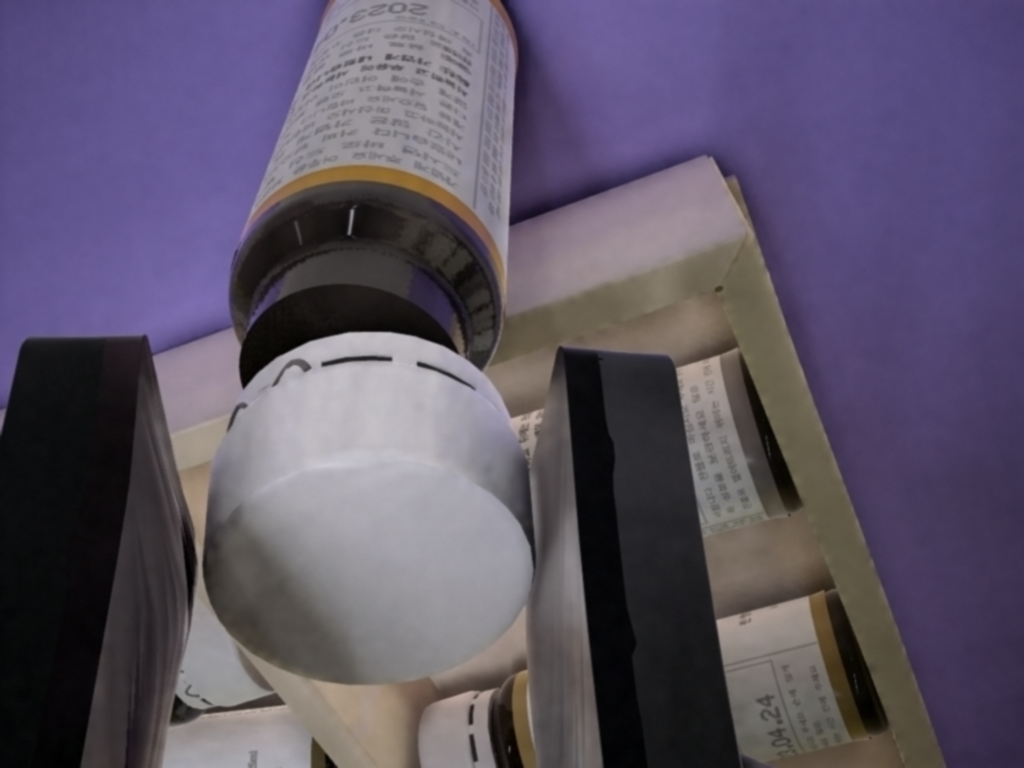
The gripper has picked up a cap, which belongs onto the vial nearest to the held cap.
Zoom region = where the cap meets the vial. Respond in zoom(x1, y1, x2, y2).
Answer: zoom(120, 100, 690, 670)
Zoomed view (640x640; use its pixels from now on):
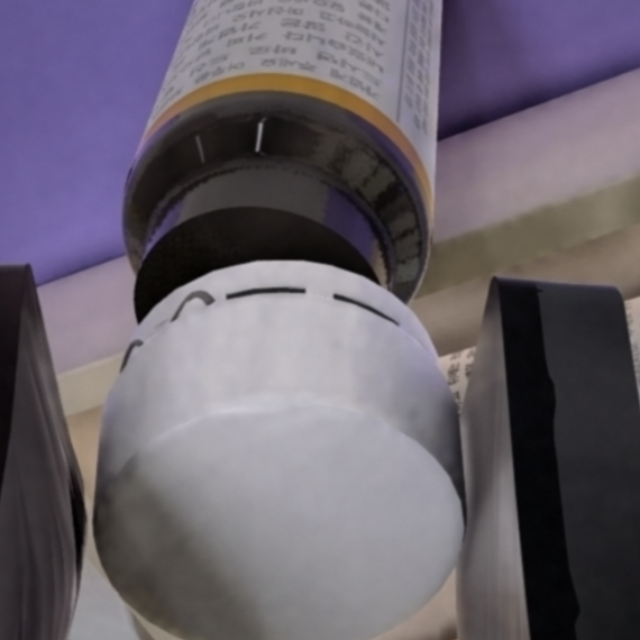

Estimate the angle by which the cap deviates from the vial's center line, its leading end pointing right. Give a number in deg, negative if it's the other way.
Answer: -6.4

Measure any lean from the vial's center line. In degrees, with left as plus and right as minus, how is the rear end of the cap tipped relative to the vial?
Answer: -6.4°

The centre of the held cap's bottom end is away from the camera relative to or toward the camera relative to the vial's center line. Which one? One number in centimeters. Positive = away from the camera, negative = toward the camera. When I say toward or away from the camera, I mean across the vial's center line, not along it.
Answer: -0.3

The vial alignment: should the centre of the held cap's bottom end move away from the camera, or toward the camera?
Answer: away

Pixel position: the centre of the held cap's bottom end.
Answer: (282, 388)

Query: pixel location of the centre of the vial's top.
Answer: (260, 313)

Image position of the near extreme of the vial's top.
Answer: (279, 208)

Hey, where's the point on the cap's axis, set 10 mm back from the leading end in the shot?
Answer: (282, 498)

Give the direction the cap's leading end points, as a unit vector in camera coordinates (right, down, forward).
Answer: [-0.09, -0.61, 0.79]

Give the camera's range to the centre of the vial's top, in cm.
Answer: 10.0 cm

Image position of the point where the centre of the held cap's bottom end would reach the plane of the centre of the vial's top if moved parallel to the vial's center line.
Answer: (299, 291)

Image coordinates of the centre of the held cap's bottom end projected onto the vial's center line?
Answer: (240, 412)
